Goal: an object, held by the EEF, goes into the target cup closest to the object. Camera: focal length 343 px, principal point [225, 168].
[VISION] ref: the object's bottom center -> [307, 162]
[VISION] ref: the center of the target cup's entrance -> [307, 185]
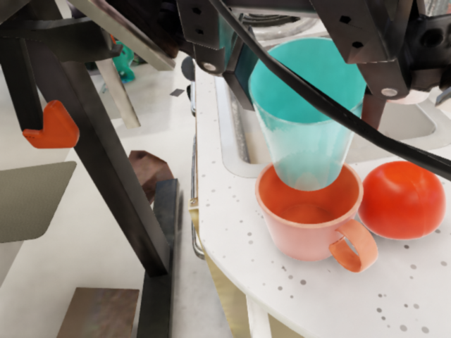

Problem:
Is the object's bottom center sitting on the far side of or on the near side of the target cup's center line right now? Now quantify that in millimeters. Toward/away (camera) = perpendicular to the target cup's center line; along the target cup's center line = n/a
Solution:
10.6 mm to the far side

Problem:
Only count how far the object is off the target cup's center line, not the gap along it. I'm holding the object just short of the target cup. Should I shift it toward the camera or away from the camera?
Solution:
I should shift it toward the camera.

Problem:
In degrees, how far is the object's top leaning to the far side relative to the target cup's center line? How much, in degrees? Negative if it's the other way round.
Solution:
-17
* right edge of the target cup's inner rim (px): [359, 186]
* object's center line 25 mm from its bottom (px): [307, 136]
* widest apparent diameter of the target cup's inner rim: 100 px
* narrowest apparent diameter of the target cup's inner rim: 69 px
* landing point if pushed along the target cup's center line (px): [307, 172]
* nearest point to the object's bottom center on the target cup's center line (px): [307, 175]
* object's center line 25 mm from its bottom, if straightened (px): [307, 126]
